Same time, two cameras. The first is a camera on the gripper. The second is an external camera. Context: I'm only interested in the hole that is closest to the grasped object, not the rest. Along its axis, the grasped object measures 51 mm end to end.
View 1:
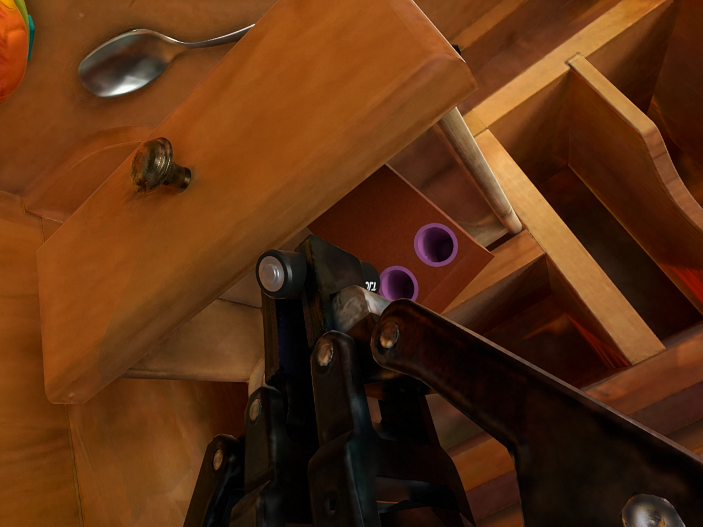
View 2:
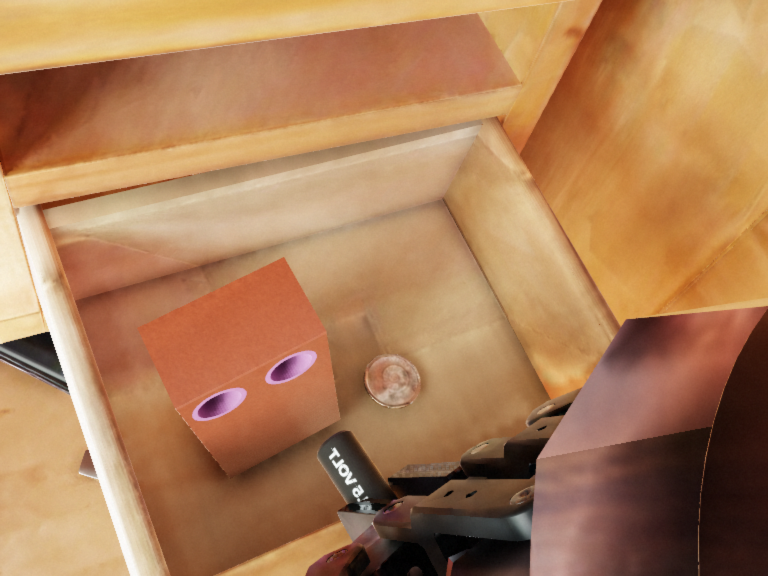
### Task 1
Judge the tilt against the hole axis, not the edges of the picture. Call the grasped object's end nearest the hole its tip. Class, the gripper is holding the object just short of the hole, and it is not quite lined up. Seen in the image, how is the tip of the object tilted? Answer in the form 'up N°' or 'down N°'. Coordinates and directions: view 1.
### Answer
up 6.5°
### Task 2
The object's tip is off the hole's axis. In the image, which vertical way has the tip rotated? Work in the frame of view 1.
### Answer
Up
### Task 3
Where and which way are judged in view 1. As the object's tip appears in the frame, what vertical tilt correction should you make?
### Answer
Tip tilted down
